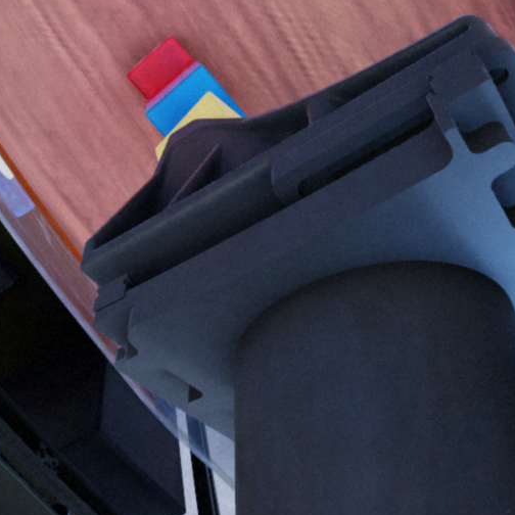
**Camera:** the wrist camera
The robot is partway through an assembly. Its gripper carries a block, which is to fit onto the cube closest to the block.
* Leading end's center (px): (211, 143)
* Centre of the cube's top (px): (198, 118)
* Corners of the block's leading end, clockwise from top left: (207, 88), (267, 138), (215, 193), (153, 149)
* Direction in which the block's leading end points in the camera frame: [-0.27, -0.38, 0.89]
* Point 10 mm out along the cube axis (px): (200, 121)
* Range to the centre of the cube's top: 23.1 cm
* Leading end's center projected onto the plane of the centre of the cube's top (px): (209, 138)
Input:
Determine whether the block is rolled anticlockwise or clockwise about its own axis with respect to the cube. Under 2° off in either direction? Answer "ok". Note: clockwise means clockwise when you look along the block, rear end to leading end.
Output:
Anticlockwise
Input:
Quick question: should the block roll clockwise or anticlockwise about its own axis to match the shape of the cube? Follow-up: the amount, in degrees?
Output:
9° clockwise
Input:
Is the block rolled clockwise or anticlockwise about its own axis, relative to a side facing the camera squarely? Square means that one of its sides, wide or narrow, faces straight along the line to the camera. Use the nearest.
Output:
Anticlockwise
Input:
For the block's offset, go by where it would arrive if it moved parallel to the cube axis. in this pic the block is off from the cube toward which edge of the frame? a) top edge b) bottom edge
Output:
b
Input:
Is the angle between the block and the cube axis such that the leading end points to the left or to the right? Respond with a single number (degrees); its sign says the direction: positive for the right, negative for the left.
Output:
-7
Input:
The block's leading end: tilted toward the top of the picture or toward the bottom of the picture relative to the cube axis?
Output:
Up
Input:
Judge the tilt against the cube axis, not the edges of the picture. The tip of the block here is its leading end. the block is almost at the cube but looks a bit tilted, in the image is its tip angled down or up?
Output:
its tip is angled up.
